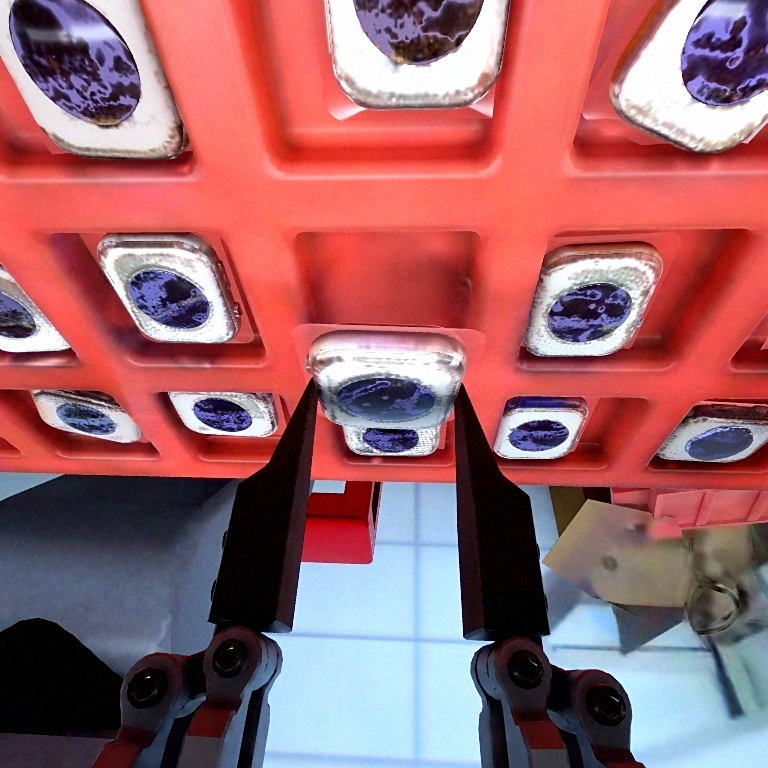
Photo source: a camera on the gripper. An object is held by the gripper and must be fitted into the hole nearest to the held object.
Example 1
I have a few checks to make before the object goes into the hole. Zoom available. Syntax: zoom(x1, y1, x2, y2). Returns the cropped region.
zoom(210, 70, 600, 460)
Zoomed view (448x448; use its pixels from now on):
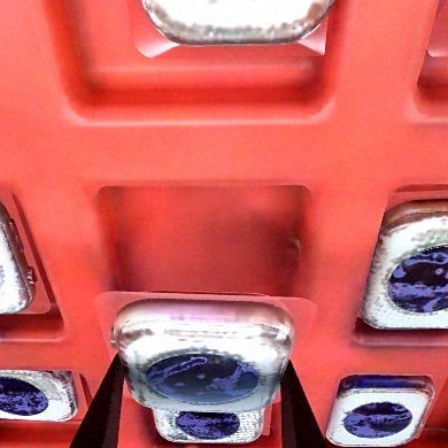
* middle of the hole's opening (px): [205, 274]
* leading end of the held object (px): [204, 342]
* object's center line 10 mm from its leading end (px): [202, 380]
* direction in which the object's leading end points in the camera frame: [0.03, -0.88, 0.47]
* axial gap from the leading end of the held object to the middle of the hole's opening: 30.9 mm
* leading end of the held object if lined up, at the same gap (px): [201, 358]
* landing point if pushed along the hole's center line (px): [208, 258]

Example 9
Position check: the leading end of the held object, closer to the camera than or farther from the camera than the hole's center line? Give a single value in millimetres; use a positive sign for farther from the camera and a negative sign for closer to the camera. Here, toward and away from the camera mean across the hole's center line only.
-5.9

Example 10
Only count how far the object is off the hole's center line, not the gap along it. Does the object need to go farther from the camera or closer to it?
Farther from the camera, by 5.9 mm.

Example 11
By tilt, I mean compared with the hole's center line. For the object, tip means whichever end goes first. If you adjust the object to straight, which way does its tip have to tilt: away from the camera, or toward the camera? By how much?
Away from the camera, 11 degrees

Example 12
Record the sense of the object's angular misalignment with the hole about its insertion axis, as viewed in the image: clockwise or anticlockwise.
clockwise

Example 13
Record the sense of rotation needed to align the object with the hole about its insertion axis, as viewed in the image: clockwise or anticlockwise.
anticlockwise
